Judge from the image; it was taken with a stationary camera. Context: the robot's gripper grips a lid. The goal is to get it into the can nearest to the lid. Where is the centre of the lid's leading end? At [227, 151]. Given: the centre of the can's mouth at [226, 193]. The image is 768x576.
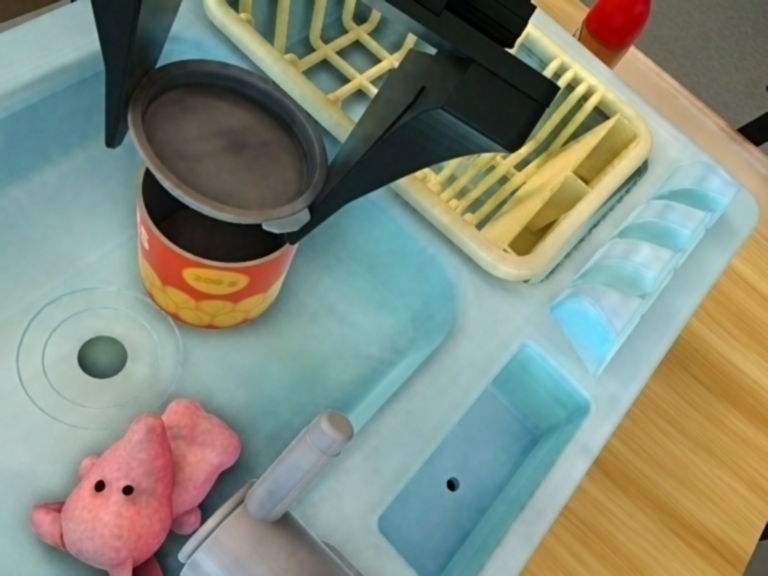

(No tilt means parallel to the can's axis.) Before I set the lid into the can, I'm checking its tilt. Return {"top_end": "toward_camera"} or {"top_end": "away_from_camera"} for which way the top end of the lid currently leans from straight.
{"top_end": "away_from_camera"}

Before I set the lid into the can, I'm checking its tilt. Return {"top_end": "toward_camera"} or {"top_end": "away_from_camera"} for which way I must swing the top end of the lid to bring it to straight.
{"top_end": "toward_camera"}

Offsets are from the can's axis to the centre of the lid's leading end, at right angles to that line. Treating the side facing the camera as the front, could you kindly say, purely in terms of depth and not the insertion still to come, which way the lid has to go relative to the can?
Toward the back

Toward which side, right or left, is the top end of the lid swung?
right

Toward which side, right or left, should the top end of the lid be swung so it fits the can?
left

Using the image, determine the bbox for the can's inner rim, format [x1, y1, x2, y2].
[141, 129, 304, 263]

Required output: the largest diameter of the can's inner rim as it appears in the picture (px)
165 px

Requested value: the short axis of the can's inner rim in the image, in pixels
130 px

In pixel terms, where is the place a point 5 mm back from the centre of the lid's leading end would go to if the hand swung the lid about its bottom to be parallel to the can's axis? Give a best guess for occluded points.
[229, 142]

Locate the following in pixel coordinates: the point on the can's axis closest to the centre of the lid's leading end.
[235, 149]

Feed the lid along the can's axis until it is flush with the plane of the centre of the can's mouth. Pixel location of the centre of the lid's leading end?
[219, 195]

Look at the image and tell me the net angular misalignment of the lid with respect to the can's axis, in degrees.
11.4°
